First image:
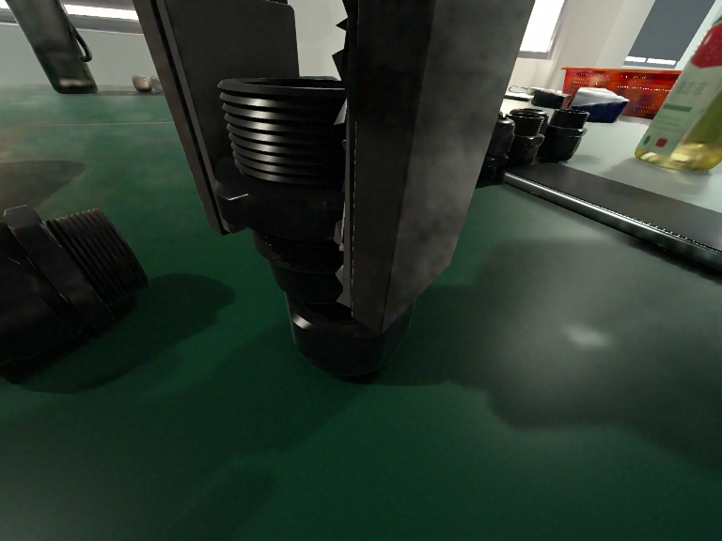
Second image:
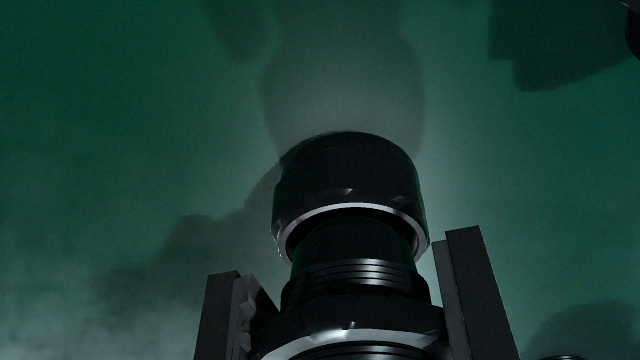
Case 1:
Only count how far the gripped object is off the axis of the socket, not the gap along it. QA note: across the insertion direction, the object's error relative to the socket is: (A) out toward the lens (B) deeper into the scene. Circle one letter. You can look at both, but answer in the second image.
A

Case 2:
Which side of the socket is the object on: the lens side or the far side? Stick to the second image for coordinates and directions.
the lens side
